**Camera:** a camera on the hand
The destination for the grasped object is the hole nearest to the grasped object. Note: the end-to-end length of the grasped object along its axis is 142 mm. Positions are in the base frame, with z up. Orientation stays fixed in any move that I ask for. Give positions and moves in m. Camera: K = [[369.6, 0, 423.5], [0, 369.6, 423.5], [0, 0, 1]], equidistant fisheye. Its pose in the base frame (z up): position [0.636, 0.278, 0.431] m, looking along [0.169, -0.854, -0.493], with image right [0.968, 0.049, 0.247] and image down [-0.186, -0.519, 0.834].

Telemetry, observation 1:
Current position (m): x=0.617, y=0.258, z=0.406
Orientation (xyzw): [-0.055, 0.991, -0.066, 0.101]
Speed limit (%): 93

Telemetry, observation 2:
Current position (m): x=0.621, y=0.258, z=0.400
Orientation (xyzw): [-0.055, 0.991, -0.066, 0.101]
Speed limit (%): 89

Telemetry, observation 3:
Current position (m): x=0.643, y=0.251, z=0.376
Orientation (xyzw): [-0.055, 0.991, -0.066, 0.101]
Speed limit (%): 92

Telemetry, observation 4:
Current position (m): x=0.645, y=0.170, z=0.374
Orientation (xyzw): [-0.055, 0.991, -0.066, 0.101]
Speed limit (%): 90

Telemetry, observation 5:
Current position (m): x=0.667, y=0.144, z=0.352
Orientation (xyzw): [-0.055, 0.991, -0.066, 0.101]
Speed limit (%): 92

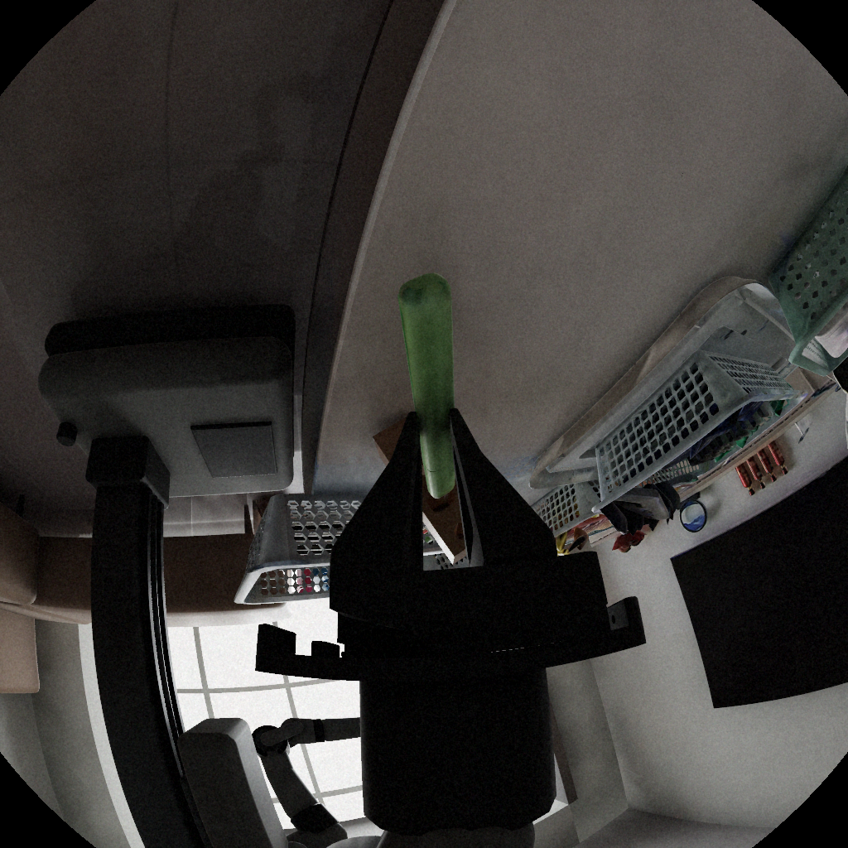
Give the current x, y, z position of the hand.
x=0.667, y=0.144, z=0.352
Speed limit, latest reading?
92%
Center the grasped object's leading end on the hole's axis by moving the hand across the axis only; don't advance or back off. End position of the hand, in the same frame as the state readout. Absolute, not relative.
x=0.667, y=0.144, z=0.352
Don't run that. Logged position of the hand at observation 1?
x=0.617, y=0.258, z=0.406
